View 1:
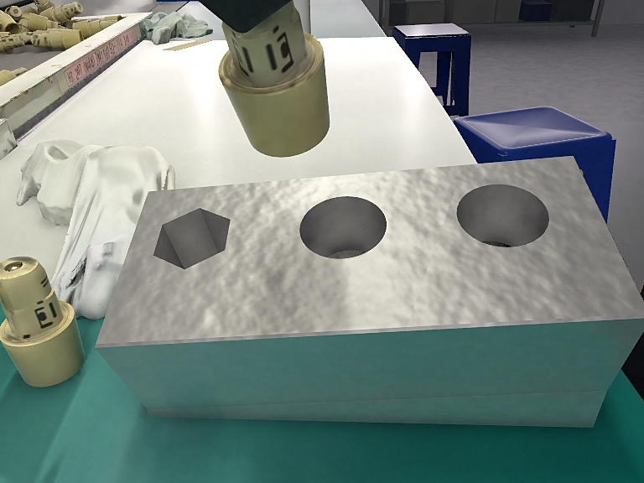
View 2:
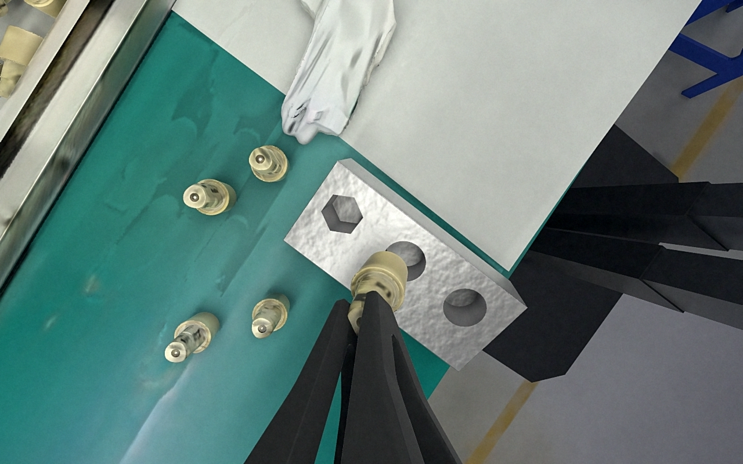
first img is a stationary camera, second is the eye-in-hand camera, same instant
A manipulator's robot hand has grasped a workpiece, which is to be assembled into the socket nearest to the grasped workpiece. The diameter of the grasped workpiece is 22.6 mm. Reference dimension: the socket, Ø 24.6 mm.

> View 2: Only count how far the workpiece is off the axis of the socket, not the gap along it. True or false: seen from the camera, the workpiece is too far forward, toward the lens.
True
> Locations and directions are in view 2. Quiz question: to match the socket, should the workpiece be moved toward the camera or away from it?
Away from it
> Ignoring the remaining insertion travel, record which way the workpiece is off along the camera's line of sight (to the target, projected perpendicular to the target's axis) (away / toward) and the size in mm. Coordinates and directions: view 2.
Toward, 6 mm
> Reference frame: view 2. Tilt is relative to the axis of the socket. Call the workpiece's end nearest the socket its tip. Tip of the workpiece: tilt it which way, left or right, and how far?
5° to the left
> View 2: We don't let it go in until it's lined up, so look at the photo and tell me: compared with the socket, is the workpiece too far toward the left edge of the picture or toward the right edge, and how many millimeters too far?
Toward the left edge, 8 mm
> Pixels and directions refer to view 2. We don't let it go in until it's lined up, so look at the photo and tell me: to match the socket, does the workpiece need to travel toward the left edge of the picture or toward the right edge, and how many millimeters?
Toward the right edge, 8 mm
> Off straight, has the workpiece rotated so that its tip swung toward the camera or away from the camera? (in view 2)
Toward the camera
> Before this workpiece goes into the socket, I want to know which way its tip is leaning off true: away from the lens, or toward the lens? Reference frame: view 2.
Toward the lens
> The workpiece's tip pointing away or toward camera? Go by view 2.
toward
